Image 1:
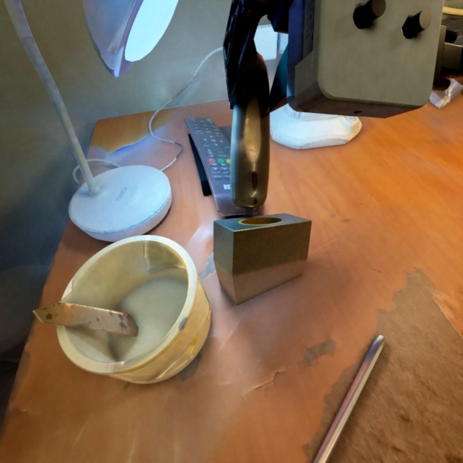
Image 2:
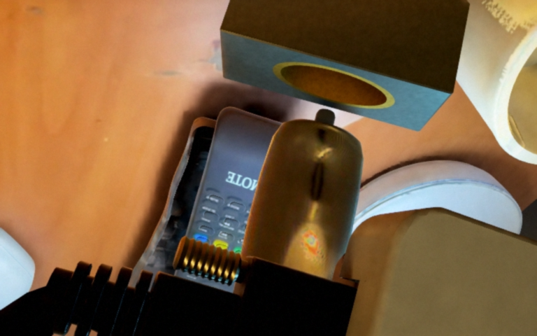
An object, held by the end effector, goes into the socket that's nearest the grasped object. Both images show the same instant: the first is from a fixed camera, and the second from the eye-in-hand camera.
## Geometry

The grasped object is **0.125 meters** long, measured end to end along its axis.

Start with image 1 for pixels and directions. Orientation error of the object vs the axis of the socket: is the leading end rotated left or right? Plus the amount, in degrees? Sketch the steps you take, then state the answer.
Leading end at x=248, y=214
50 mm back along its center line: x=250, y=156
If it were straight, that would be at x=251, y=156
The difference has a component of 0.8 px left
At about 1.19 px/mm, that's 0.8 / 1.19 = 0.7 mm
Its rear end leans asin(0.7 / 50) = 1° that way, so its leading end points right
=> 1° right

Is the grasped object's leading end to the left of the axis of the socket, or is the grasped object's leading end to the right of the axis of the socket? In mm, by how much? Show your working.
Leading end at x=248, y=214, socket at x=262, y=220
Gap along the axis ≈ 1.8 mm
Pushed straight in, it lands at x=248, y=216
Its miss has a component of 13.4 px left
Scale that way ≈ 1.15 px/mm
Offset = 13.4 / 1.15 = 11.7 mm
=> 11.7 mm left

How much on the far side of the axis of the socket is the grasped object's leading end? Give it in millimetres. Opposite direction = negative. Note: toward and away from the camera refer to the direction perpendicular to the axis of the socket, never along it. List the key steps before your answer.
Image 1: leading end at x=248, y=214, socket at x=262, y=220
Image 2: leading end at x=326, y=112, socket at x=333, y=86
Let g be the gap along the axis, d the offset away from image 1's camera, and s the offset to the right in image 1
s ≈ -11.6 mm
In image 1 it looks 5.1 mm out along the axis: 0.97 g + 0.23 d + 0.01 s = 5.1
In image 2 it looks 0.1 mm across the axis (right is positive): -0.61 d - 0.79 s = 0.1
Solving: g = 1.9 mm, d = 14.9 mm
=> +14.9

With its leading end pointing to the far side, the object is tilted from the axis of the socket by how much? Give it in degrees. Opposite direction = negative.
+2
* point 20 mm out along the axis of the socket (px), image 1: x=263, y=197
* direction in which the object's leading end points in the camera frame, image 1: [-0.01, 0.95, 0.31]
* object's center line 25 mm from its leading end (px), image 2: x=312, y=172
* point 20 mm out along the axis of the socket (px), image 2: x=319, y=137
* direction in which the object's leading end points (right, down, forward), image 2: [0.24, -0.92, 0.31]
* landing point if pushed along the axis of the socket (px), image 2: x=327, y=108
